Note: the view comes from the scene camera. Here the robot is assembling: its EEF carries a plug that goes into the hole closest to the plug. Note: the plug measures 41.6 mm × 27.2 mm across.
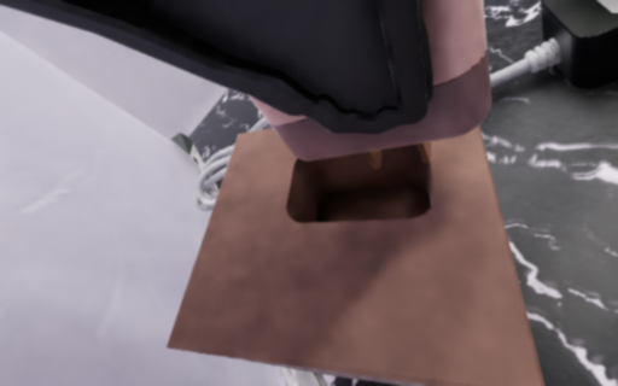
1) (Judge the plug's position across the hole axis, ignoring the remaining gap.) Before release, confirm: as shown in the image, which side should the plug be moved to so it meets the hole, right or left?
Left
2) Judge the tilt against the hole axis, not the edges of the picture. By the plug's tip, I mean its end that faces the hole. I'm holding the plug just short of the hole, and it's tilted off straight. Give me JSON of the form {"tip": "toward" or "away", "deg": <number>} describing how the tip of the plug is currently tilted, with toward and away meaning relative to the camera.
{"tip": "toward", "deg": 7}
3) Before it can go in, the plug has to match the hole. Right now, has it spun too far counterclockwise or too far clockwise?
clockwise
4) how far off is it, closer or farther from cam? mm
closer, 3.5 mm
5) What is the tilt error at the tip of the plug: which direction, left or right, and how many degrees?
Right, 9°
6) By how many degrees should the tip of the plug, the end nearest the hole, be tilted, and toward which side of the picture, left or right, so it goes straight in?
9° to the left
